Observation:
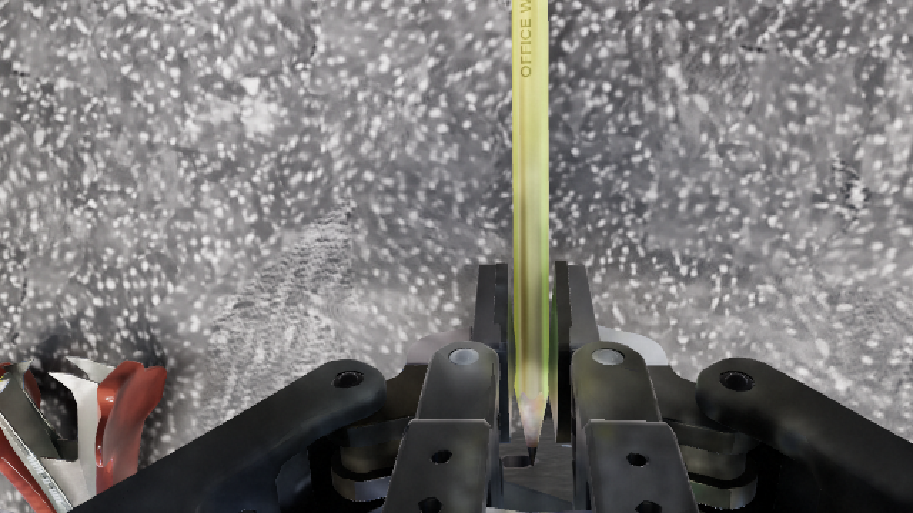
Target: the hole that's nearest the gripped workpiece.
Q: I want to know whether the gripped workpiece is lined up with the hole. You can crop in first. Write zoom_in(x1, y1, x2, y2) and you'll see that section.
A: zoom_in(420, 300, 610, 490)
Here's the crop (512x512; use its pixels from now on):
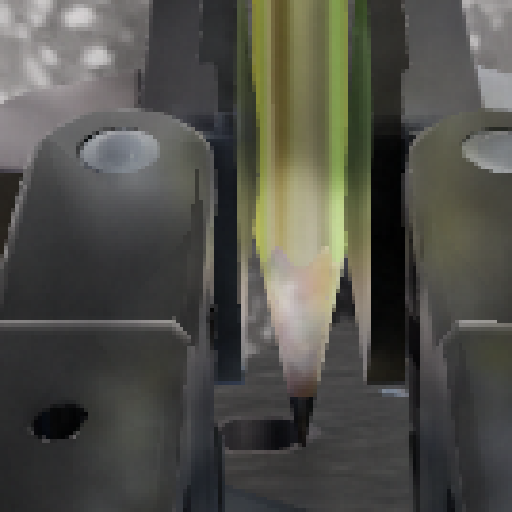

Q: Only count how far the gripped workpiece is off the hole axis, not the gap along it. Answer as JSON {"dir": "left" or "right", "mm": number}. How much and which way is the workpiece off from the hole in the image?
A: {"dir": "right", "mm": 3.6}

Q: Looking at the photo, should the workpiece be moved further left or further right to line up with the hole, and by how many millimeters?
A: Further left, 3.6 mm

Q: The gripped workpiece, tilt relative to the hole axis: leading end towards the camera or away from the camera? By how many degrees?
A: 0 deg

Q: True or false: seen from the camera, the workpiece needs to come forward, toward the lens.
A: False

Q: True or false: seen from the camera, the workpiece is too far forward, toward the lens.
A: True
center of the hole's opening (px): (259, 434)
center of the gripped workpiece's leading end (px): (302, 445)
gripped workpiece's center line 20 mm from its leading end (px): (301, 209)
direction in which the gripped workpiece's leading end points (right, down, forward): [0.01, 1.00, 0.07]

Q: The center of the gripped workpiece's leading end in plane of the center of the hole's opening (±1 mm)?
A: yes
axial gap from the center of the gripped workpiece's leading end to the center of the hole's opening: 0.1 mm
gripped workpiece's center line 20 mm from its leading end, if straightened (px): (287, 209)
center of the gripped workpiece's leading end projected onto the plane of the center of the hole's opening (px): (302, 446)
